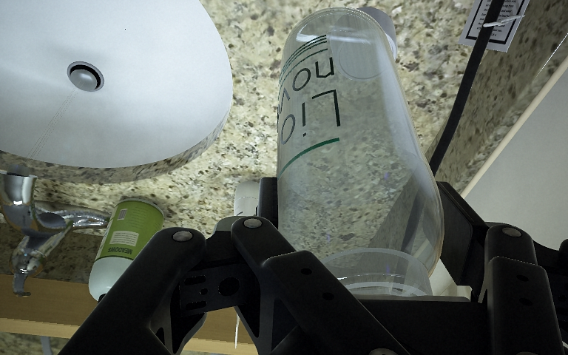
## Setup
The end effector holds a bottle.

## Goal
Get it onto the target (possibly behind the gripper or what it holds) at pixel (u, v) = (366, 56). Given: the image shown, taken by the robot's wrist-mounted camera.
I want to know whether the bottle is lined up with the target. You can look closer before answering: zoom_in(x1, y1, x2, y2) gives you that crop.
zoom_in(200, 0, 470, 270)
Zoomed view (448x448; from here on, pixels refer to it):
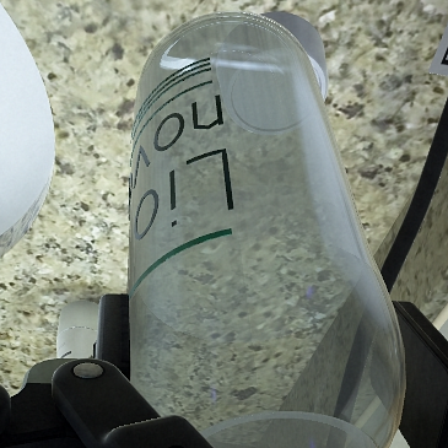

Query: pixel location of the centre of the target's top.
[276, 93]

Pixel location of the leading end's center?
[223, 90]

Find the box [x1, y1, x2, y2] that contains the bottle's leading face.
[138, 8, 310, 159]

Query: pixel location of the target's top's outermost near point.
[270, 47]

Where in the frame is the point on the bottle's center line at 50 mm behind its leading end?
[237, 193]

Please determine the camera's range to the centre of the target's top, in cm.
24.8 cm

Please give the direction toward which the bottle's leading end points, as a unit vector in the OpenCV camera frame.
[0.00, -0.74, 0.67]

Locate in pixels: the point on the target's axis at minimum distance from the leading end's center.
[277, 100]

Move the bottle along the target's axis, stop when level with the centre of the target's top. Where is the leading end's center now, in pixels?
[223, 84]

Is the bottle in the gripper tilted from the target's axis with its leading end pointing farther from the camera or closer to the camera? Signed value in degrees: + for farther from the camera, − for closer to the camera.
-1.4

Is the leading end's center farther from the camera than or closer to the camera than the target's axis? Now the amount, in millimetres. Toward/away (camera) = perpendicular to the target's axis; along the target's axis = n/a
closer, 7.3 mm

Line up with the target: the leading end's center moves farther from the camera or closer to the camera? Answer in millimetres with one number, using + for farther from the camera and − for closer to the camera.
7.3

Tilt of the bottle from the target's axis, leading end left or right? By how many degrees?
left, 0.6 deg
